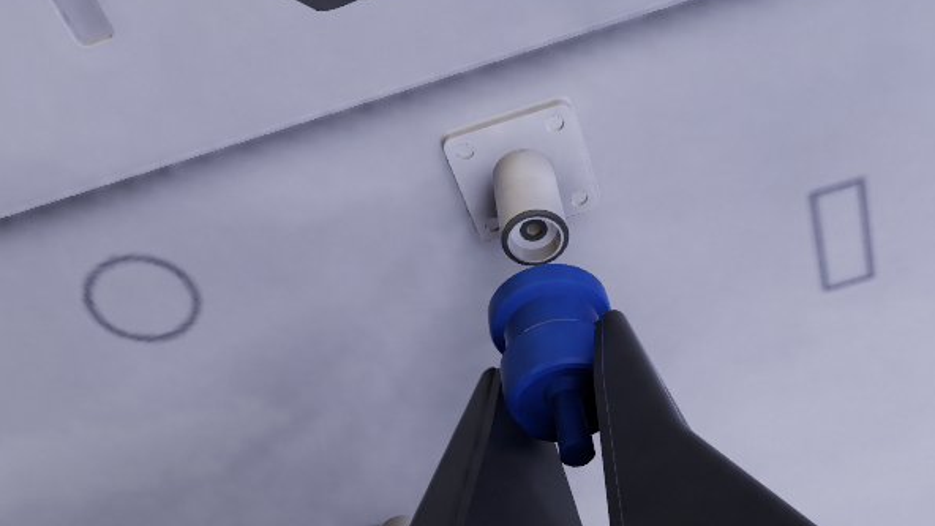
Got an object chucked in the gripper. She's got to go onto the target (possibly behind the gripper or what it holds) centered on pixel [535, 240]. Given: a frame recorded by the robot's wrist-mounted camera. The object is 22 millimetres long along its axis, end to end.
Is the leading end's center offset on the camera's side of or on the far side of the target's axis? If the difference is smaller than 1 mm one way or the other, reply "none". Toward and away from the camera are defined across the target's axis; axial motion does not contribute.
far side

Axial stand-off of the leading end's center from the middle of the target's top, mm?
10.7 mm

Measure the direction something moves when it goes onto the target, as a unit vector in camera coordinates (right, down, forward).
[-0.12, -0.57, 0.81]

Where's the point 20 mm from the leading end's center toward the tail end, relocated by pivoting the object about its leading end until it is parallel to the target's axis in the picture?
[572, 436]

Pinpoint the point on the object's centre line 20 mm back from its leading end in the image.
[575, 443]

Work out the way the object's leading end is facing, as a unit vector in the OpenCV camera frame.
[-0.13, -0.62, 0.78]

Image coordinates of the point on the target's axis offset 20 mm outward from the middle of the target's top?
[556, 349]

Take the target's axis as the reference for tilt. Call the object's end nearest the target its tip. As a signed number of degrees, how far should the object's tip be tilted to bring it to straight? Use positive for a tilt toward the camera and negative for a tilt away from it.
-3°

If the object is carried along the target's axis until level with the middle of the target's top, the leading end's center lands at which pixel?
[537, 252]

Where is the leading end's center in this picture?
[547, 307]

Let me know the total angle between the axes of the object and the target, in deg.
3 degrees
